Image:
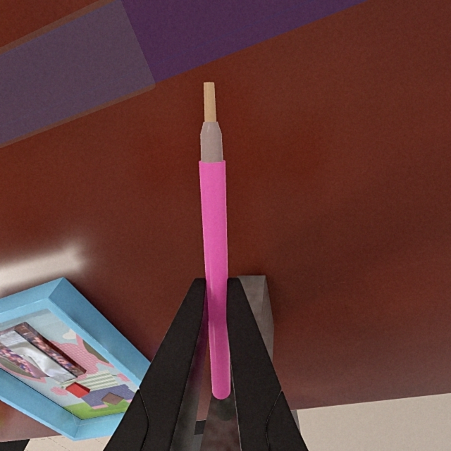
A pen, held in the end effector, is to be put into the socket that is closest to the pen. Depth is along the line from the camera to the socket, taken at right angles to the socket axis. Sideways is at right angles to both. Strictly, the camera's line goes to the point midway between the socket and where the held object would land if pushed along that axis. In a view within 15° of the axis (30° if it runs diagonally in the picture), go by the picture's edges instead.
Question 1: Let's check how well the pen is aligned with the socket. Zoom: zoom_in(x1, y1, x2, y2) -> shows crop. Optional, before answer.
zoom_in(170, 320, 300, 450)
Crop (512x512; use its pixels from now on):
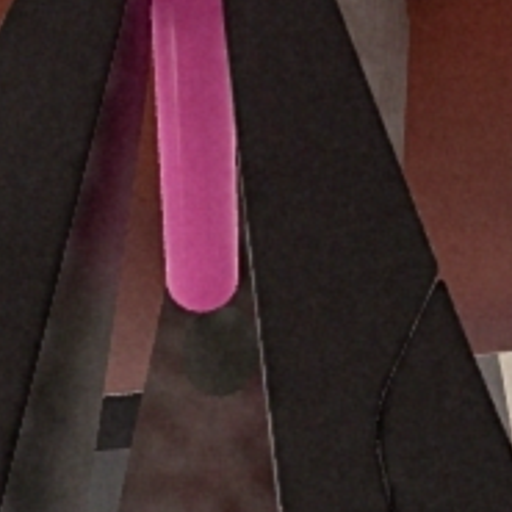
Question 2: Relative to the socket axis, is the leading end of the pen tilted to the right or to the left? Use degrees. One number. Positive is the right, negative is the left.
-14
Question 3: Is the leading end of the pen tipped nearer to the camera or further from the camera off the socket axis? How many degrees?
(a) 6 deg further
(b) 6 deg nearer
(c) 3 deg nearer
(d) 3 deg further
b
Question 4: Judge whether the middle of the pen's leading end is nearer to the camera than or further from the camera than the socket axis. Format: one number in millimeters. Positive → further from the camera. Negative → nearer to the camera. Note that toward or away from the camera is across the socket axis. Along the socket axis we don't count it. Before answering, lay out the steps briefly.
Leading end at (202, 276), socket at (221, 350)
Gap along the axis ≈ 9.5 mm
Pushed straight in, it lands at (221, 321)
Its miss has a component of 24.5 px further from the camera
Scale that way ≈ 10.05 px/mm
Offset = 24.5 / 10.05 = 2.4 mm
Final answer: 2.4
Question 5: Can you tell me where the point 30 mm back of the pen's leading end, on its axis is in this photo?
(193, 42)
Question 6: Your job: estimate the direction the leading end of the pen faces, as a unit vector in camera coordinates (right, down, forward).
[0.02, 0.93, 0.37]
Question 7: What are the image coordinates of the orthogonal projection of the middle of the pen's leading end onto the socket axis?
(201, 305)
